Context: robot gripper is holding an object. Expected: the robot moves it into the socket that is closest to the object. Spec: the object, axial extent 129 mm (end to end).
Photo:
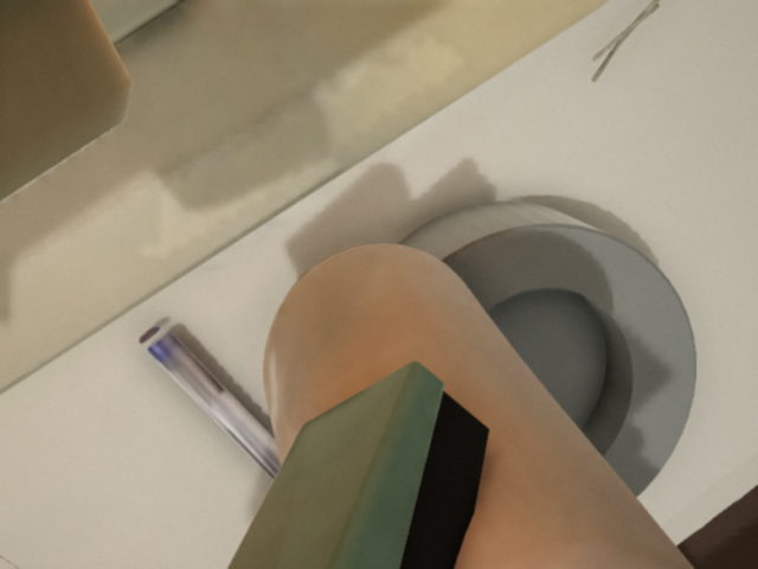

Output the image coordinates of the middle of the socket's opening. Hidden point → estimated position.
(536, 396)

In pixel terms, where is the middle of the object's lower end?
(370, 350)

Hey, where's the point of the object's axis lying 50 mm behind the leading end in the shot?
(416, 443)

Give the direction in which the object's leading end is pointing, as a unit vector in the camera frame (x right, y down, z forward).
[-0.18, -0.26, 0.95]

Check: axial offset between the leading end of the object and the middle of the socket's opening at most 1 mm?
No

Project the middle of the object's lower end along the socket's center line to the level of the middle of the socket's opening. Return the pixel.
(368, 346)

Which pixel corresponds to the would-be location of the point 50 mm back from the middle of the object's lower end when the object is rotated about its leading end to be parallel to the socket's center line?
(416, 443)

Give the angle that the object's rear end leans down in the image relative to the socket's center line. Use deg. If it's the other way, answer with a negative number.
0

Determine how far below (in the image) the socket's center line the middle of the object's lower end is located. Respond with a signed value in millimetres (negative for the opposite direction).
-16

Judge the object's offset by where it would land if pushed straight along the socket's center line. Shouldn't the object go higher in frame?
No

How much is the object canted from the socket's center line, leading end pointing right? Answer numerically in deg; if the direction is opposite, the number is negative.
0

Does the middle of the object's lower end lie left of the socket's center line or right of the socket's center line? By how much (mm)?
Left, 44 mm

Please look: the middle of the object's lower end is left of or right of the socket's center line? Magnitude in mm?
Left, 44 mm
